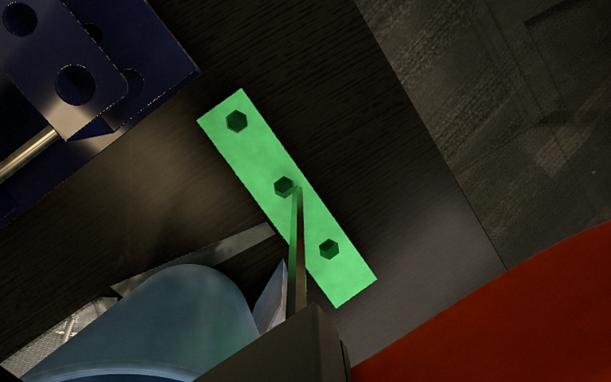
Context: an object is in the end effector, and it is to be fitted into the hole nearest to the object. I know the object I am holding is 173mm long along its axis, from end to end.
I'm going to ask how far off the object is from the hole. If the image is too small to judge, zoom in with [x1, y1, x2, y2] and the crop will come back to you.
[250, 140, 350, 240]
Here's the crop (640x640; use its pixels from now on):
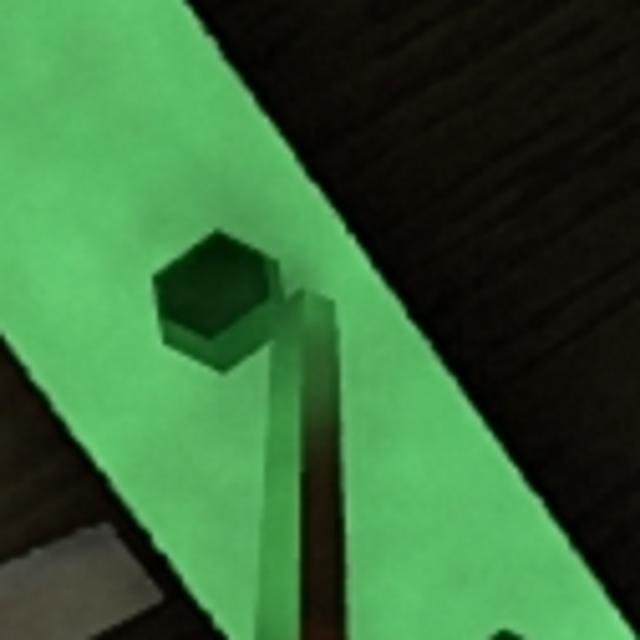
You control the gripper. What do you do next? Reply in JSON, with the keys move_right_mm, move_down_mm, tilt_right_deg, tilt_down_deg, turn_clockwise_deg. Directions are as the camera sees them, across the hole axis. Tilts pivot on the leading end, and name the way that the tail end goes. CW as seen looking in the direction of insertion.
{"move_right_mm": -5.4, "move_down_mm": -1.2, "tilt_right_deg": 4, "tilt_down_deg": -1, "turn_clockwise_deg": 0}
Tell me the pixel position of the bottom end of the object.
[305, 319]
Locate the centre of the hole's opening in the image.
[220, 302]
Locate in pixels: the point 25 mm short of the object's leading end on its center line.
[321, 400]
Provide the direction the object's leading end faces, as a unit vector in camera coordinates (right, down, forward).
[-0.05, -0.18, 0.98]
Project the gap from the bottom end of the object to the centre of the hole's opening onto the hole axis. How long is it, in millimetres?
Unclear from nearly end-on: roughly 0 to 13 mm. A look from the side would help.
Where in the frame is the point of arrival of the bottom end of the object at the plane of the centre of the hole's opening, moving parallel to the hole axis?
[305, 318]
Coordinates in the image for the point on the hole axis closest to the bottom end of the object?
[220, 303]
